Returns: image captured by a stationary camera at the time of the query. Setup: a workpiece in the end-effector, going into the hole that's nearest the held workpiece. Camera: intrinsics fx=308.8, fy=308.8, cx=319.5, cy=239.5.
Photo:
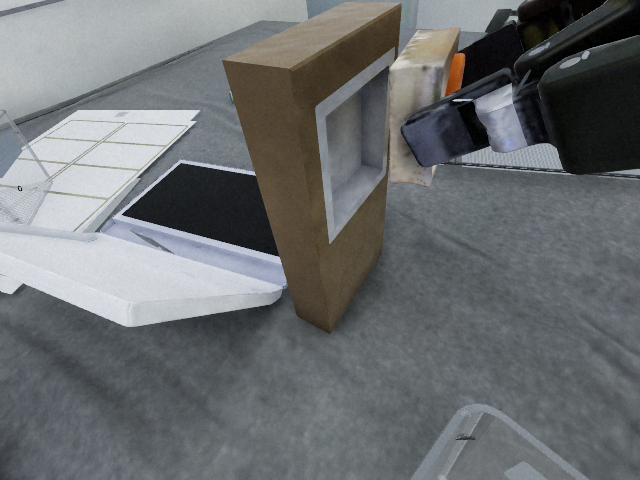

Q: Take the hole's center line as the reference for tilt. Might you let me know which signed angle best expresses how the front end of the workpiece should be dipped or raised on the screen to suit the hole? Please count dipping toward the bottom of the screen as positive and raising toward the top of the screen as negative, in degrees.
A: -8.2°
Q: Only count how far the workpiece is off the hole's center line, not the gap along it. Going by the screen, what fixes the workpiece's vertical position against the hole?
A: Bring it lower
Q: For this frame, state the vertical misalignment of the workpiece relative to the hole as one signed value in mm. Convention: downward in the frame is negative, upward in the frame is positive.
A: +21 mm
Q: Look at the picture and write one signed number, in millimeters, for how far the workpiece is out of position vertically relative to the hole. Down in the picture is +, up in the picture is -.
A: -21 mm
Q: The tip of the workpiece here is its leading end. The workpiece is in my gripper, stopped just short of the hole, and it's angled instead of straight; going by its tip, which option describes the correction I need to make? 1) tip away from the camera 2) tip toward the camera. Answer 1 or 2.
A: 1
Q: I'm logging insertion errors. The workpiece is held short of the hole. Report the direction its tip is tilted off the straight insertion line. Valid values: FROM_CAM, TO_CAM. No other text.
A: TO_CAM
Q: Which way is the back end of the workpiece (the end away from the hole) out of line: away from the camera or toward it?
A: Away from the camera
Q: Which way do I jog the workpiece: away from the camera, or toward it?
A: toward
